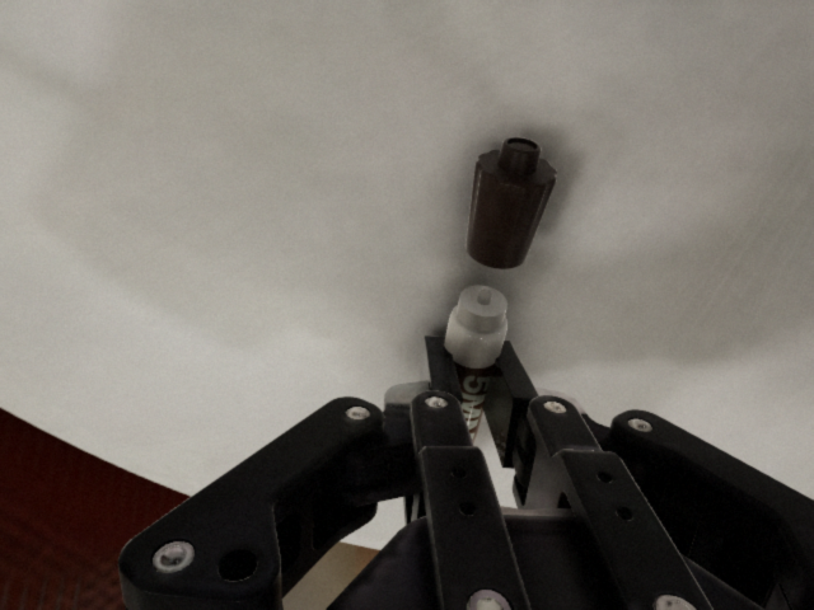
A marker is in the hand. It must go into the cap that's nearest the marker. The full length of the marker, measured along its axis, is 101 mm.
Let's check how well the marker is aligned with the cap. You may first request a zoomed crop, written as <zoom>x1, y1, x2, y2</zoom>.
<zoom>370, 170, 600, 400</zoom>
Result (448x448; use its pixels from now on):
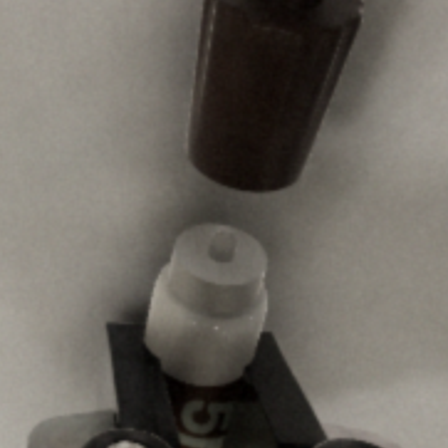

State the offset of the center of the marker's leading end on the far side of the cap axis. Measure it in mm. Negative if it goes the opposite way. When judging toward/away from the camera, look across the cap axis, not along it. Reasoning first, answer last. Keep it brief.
Leading end at (225, 232), cap at (244, 157)
Gap along the axis ≈ 12.7 mm
Pushed straight in, it lands at (244, 157)
Its miss has a component of 0.2 px to the far side
Scale that way ≈ 4.13 px/mm
Offset = 0.2 / 4.13 = 0.0 mm
Answer: 0.0
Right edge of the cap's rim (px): (299, 169)
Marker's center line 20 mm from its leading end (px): (201, 333)
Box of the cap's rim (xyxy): [190, 127, 298, 190]
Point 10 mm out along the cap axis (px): (229, 217)
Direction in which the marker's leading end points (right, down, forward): [0.09, -0.75, -0.65]
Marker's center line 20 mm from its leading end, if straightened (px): (200, 334)
